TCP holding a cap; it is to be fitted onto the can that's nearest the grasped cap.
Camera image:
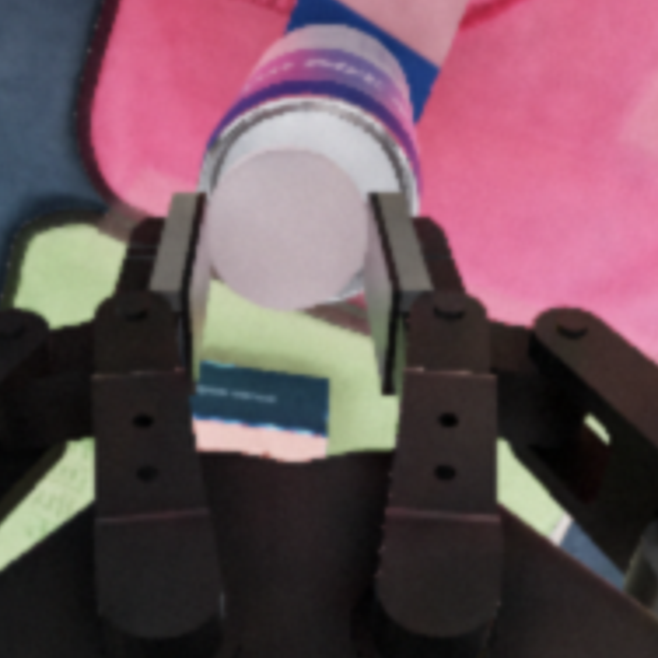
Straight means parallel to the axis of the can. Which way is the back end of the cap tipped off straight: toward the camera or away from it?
The back end is tipped toward the camera.
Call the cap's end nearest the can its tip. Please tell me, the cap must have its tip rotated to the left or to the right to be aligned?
To the right.
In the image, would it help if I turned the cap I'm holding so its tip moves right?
Yes
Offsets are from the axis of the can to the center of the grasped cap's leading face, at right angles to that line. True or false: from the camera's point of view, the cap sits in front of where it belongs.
True
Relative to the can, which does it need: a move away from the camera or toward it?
away
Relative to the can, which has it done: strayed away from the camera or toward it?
toward
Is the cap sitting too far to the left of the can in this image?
Yes
